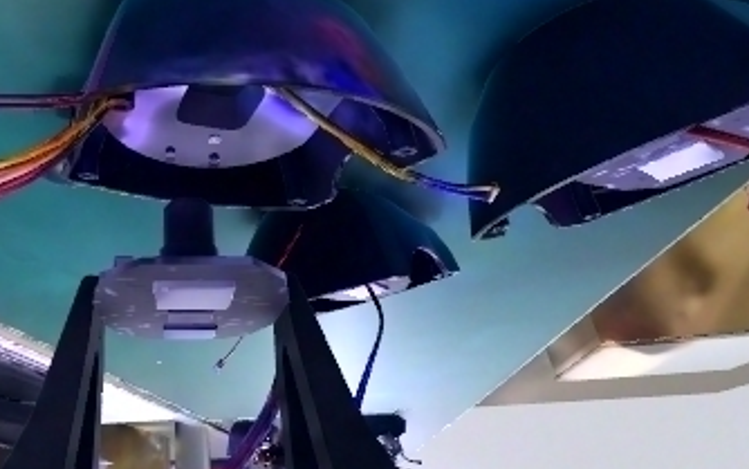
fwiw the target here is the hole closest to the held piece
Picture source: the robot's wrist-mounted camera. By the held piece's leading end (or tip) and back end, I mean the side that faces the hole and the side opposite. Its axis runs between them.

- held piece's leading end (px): (188, 205)
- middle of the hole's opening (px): (219, 104)
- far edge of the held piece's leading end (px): (189, 215)
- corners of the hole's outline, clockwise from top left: (194, 72), (272, 86), (241, 132), (171, 121)
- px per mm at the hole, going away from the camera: 2.3
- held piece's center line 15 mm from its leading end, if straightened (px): (190, 264)
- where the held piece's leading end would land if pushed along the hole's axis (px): (184, 105)
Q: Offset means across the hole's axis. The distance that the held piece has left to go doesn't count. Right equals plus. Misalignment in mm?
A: -9 mm
